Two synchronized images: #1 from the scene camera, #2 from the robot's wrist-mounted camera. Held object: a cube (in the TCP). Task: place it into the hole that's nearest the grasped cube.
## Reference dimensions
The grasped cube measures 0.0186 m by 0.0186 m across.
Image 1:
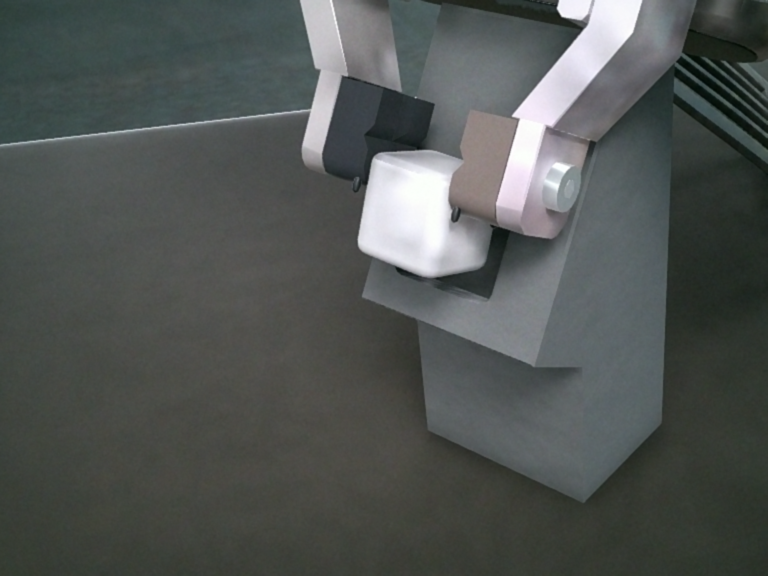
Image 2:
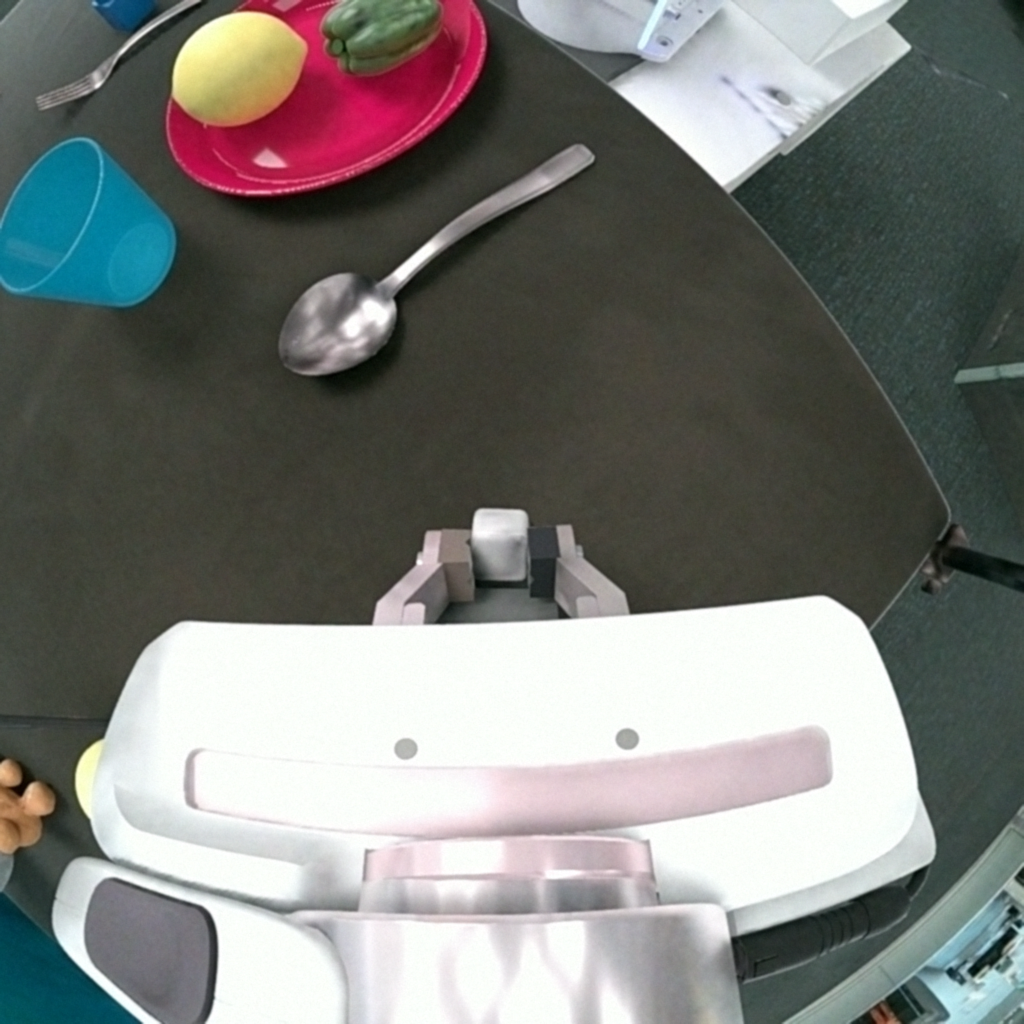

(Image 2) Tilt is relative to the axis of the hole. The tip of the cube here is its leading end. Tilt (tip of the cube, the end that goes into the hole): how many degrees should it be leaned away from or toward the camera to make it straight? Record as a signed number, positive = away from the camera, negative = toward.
10.2°
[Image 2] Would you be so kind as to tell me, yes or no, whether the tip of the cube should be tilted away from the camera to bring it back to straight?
Yes
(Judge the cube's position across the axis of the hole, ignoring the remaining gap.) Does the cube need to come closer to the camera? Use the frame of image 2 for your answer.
No.
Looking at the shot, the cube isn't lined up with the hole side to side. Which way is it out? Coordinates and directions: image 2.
Left
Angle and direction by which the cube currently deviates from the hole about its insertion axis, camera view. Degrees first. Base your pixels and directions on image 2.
1.6° clockwise
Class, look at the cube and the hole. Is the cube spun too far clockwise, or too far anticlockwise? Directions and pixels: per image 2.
clockwise
